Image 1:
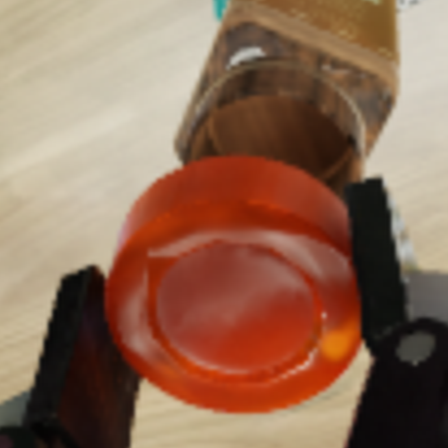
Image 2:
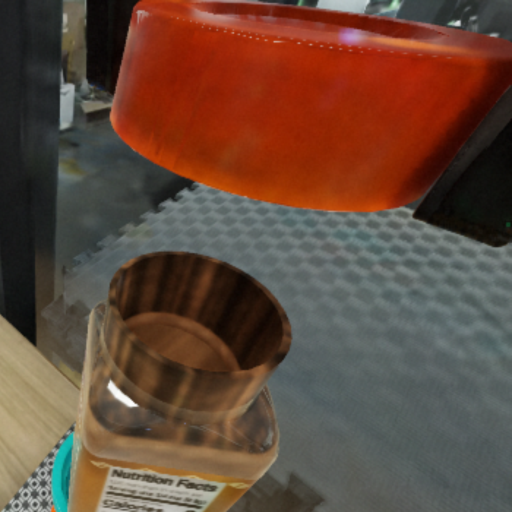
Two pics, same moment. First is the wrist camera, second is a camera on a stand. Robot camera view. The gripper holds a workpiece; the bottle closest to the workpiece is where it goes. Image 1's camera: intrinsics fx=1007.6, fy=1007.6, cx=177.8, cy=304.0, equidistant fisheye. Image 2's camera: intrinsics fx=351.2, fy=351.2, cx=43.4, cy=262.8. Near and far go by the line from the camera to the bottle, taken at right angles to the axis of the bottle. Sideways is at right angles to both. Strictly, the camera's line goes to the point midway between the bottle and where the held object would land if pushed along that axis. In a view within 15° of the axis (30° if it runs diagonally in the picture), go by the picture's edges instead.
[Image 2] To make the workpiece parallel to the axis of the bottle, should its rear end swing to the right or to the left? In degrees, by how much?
4° left
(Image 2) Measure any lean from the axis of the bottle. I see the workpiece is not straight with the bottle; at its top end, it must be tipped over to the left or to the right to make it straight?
It must be tipped to the left.
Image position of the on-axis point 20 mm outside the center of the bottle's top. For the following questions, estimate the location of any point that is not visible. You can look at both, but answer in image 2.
(225, 225)
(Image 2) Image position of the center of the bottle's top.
(195, 303)
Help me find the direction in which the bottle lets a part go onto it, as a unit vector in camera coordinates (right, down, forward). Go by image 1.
[0.17, -0.60, 0.78]
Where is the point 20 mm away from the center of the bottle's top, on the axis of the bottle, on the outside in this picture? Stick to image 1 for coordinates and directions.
(263, 221)
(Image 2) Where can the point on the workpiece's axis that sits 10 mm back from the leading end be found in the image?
(282, 62)
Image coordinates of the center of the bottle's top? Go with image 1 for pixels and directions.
(273, 170)
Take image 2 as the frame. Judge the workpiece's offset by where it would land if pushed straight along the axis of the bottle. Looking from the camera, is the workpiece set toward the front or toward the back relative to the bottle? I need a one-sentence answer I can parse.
It is set toward the back.
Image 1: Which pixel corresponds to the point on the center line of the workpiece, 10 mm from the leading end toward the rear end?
(237, 299)
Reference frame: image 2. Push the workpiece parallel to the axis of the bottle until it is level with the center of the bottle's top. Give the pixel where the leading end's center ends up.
(190, 296)
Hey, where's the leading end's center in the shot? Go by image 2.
(250, 134)
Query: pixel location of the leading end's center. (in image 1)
(241, 267)
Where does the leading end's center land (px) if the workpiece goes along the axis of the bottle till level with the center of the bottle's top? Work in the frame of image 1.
(262, 169)
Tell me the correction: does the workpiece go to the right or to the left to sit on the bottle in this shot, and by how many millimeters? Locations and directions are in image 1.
To the right, 2.2 millimeters
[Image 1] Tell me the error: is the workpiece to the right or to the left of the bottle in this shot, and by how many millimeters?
To the left, 2.2 millimeters
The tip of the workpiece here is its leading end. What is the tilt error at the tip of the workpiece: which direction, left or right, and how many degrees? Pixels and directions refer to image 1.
Left, 3°
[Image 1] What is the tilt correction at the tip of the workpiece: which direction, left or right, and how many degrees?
Right, 3°
